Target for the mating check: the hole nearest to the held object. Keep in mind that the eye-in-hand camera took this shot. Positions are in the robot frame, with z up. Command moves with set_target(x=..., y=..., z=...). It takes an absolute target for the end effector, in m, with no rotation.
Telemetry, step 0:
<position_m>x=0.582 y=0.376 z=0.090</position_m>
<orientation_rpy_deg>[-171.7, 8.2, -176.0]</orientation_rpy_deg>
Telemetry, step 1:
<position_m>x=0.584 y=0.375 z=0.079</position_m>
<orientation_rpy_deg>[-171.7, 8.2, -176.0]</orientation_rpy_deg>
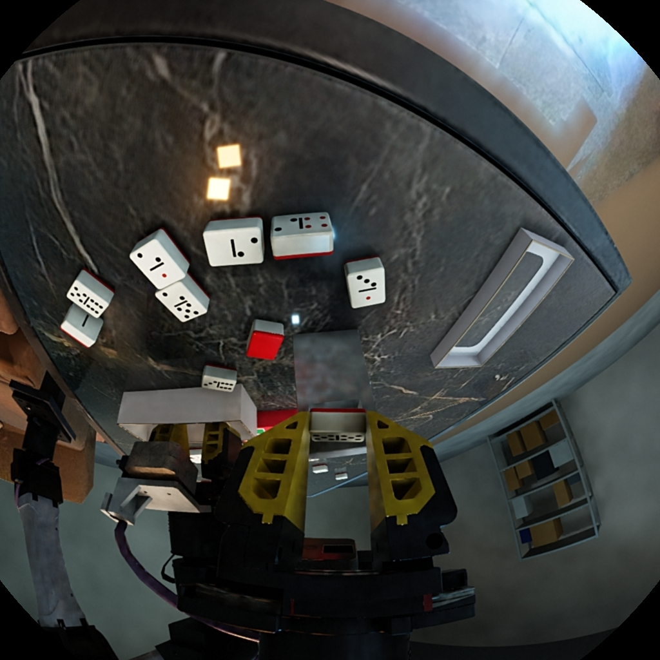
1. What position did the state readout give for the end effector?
x=0.584 y=0.375 z=0.079
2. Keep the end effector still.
set_target(x=0.584, y=0.375, z=0.079)
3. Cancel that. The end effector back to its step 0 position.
set_target(x=0.582, y=0.376, z=0.090)
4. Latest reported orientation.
[-171.7, 8.2, -176.0]
